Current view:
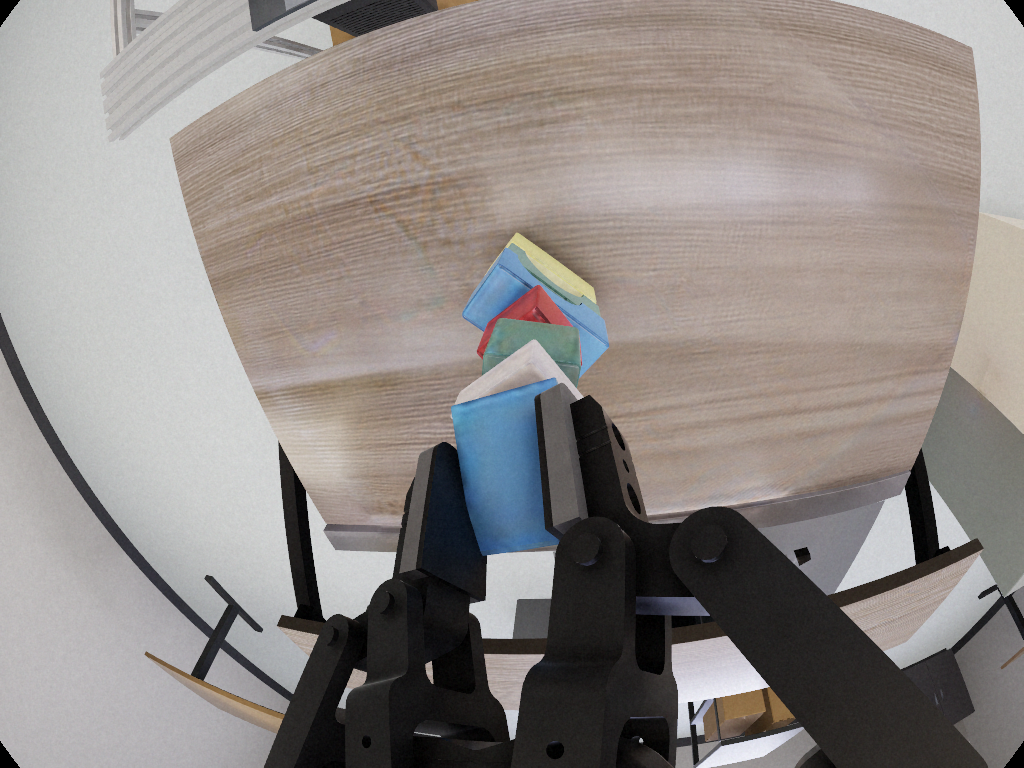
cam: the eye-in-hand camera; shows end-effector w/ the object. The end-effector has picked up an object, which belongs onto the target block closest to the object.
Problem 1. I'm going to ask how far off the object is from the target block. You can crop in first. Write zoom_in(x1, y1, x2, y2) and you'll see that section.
zoom_in(400, 290, 650, 540)
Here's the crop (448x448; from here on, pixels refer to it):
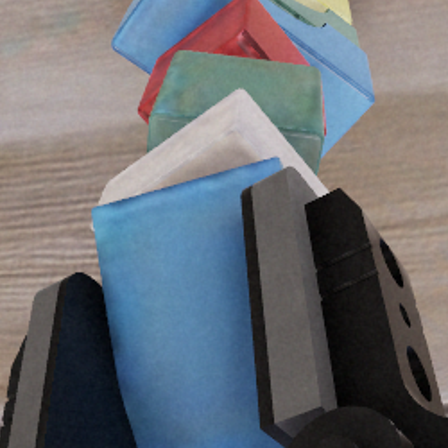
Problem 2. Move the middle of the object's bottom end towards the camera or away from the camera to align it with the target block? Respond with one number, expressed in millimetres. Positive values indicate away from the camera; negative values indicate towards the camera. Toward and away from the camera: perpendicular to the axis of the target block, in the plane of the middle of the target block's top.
0.2
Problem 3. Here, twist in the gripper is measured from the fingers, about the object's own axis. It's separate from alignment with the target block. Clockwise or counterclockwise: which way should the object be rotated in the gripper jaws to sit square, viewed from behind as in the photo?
Counterclockwise
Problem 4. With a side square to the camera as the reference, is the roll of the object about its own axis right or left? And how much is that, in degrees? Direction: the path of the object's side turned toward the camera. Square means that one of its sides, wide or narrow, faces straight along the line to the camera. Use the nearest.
left, 27°
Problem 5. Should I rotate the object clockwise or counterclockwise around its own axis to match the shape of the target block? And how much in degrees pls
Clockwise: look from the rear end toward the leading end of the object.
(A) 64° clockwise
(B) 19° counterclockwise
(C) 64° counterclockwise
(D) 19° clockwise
B
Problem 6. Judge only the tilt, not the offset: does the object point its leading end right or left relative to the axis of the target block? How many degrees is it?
0°
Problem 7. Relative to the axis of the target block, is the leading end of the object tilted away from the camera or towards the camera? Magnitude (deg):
0°
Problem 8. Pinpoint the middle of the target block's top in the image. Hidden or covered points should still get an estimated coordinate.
(217, 245)
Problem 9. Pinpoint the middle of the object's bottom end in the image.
(216, 256)
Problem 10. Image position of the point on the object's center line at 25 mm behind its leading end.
(200, 374)
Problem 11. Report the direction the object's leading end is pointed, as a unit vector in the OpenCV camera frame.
[0.10, -0.51, 0.86]
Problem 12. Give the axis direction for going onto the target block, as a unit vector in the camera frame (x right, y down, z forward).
[0.10, -0.51, 0.86]
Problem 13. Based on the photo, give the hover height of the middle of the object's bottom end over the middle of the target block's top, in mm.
3.2 mm
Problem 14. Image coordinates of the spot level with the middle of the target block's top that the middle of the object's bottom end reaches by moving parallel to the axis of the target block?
(218, 244)
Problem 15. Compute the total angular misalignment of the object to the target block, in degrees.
0°
